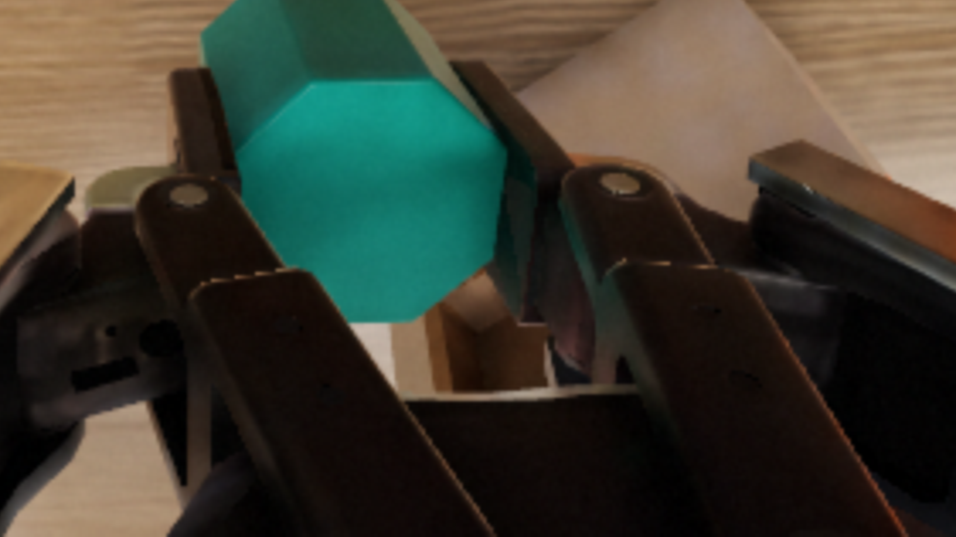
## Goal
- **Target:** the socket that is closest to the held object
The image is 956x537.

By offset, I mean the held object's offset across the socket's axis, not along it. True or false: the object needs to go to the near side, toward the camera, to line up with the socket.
True
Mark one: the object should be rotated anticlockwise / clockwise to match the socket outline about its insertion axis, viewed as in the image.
clockwise
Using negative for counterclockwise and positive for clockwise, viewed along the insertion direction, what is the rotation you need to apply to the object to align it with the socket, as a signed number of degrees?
+11°
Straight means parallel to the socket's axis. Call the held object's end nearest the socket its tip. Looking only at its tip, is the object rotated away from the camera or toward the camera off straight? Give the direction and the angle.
Away from the camera, 2°
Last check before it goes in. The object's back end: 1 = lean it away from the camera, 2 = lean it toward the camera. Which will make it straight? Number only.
1
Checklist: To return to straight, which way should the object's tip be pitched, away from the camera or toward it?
The tip should be pitched 2° toward the camera.
